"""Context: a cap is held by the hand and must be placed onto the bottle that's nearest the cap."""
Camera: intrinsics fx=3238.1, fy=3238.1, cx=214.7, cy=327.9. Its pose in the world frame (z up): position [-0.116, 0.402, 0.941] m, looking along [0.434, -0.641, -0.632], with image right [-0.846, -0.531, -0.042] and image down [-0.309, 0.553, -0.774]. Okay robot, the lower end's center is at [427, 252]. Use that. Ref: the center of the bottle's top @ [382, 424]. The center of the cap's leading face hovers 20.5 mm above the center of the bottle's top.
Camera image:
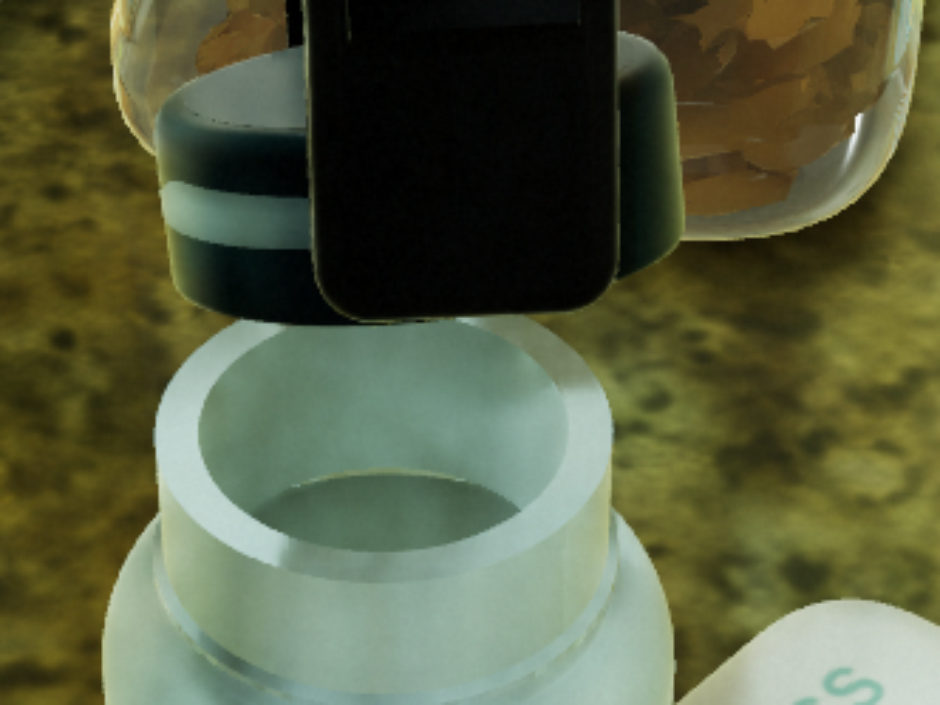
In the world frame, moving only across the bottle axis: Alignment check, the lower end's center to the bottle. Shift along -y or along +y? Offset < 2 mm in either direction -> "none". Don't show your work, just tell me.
none

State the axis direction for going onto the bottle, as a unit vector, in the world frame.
[0.00, 0.00, -1.00]

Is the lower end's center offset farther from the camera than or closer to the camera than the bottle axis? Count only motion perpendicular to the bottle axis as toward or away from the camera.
Closer

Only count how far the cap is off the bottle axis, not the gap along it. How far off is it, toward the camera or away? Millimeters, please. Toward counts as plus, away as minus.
+2.9 mm

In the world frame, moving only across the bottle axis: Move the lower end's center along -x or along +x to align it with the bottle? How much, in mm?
+x, 4.7 mm

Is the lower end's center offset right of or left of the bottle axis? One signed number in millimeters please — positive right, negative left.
3.7

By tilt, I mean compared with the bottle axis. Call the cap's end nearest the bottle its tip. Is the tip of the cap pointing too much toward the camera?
Yes

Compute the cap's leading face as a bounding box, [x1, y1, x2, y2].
[173, 186, 684, 328]

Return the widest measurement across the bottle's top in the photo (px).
456 px

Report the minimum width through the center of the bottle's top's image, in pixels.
298 px

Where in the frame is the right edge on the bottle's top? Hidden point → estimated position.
[614, 423]

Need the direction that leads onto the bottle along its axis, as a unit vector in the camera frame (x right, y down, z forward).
[0.04, 0.77, 0.63]

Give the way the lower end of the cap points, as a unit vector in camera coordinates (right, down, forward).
[0.12, 0.95, 0.27]

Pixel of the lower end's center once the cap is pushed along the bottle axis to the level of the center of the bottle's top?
[427, 447]
